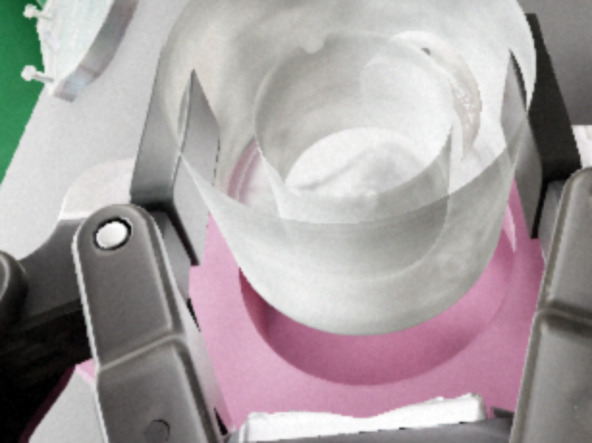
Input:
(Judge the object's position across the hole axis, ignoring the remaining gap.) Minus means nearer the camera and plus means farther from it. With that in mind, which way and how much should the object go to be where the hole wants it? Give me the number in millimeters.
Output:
-6.0 mm
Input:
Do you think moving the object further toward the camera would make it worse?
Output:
No
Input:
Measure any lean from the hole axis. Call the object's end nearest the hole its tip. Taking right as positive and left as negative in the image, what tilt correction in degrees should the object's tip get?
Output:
6°
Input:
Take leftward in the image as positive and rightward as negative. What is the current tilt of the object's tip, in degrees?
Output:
6°
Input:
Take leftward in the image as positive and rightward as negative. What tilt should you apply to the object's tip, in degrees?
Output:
-6°
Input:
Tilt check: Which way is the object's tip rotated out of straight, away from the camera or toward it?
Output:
The tip is rotated 7° away from the camera.
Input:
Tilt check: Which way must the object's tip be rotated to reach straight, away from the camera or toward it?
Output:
The tip must be rotated 7° toward the camera.
